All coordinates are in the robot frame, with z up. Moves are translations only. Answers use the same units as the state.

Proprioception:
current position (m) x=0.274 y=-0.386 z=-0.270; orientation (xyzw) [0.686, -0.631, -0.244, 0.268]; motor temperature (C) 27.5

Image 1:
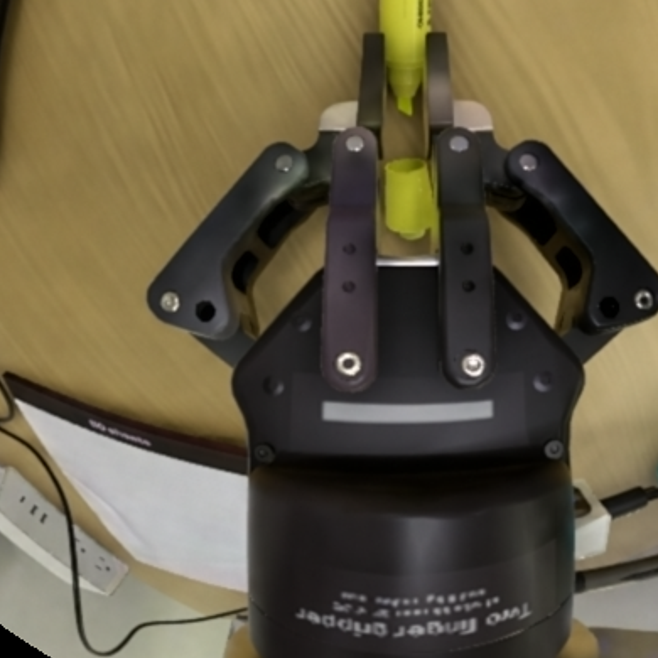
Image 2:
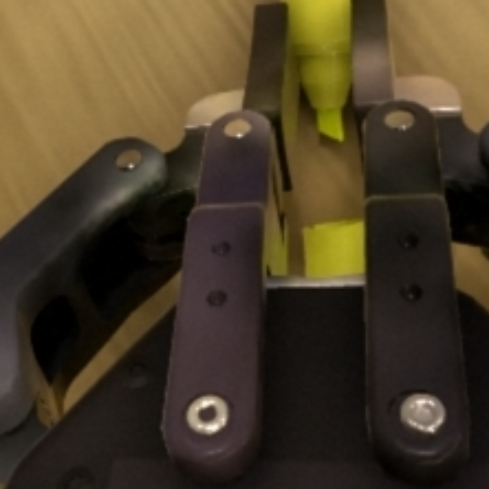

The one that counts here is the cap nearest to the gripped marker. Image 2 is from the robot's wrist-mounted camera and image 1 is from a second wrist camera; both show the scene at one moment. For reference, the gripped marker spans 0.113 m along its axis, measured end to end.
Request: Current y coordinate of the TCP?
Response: -0.386
